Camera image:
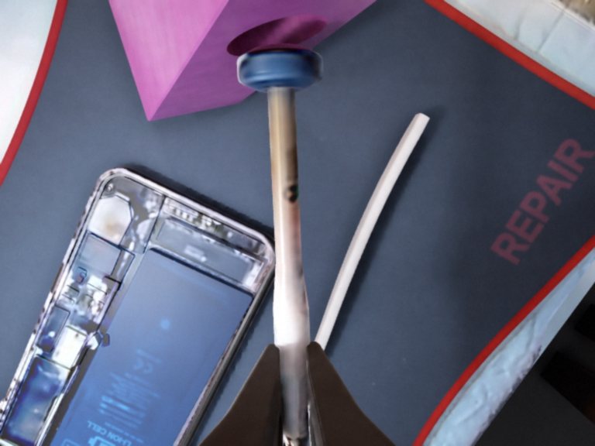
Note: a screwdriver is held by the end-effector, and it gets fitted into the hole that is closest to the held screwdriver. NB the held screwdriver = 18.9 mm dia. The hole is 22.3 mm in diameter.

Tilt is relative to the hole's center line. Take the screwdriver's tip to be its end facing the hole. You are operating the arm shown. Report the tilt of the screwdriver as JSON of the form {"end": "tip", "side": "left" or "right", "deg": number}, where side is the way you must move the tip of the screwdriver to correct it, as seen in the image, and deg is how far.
{"end": "tip", "side": "left", "deg": 13.7}
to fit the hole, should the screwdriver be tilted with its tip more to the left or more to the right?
left
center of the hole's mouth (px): [276, 37]
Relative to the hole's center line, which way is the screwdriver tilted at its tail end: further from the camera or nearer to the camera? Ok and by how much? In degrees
0.4° further
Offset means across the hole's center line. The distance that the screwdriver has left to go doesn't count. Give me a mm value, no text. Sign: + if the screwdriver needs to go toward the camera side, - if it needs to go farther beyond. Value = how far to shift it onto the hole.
2
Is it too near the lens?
No
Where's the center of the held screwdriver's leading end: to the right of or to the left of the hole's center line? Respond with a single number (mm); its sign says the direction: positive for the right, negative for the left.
0
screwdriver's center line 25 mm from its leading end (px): [283, 164]
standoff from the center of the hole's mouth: 2 mm
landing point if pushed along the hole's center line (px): [276, 39]
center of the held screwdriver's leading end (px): [279, 50]
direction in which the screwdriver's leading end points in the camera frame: [-0.03, -0.98, -0.17]
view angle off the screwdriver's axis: 76.9°
